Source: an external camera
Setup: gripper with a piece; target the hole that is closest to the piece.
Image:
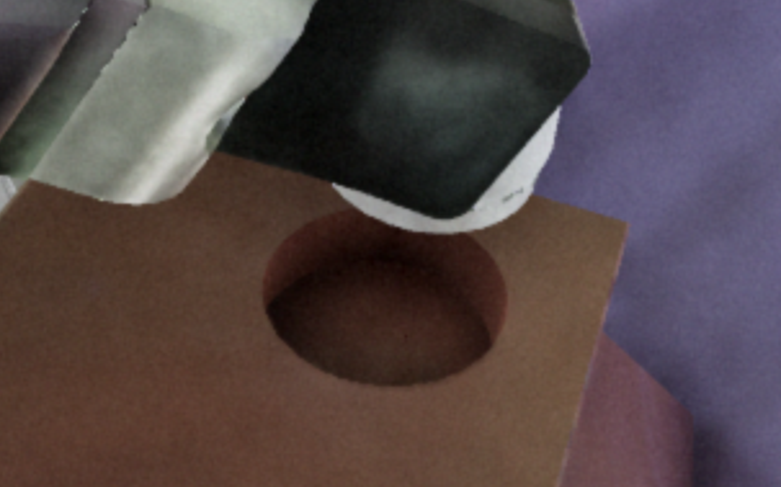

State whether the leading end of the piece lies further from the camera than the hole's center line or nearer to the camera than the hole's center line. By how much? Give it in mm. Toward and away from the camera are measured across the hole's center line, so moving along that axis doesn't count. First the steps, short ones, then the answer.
Leading end at [432, 158], hole at [388, 291]
Gap along the axis ≈ 9.8 mm
Pushed straight in, it lands at [416, 227]
Its miss has a component of 67.7 px further from the camera
Scale that way ≈ 7.37 px/mm
Offset = 67.7 / 7.37 = 9.2 mm
Final answer: 9.2 mm further

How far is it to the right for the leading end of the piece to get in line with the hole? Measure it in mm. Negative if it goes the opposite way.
-1.3
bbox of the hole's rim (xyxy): [262, 207, 507, 386]
